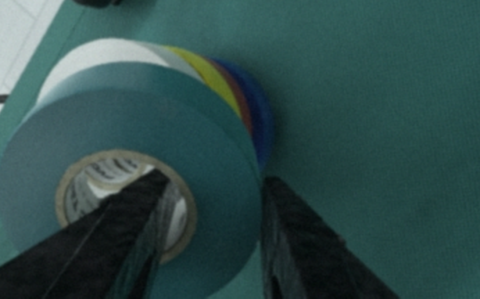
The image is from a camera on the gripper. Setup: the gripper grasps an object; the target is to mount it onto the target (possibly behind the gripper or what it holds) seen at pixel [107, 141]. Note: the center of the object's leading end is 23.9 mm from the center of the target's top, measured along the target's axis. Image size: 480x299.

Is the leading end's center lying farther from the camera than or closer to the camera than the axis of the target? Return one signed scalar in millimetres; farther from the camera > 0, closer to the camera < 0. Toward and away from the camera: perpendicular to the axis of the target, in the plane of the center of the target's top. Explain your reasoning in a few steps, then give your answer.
Leading end at [136, 171], target at [107, 141]
Gap along the axis ≈ 23.9 mm
Pushed straight on, it lands at [173, 159]
Its miss has a component of 59.6 px closer to the camera
Scale that way ≈ 2.36 px/mm
Offset = 59.6 / 2.36 = 25.3 mm
Answer: -25.3

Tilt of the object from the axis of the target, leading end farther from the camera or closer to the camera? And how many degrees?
15° farther
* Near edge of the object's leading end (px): [247, 130]
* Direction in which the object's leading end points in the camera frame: [0.11, -0.36, 0.93]
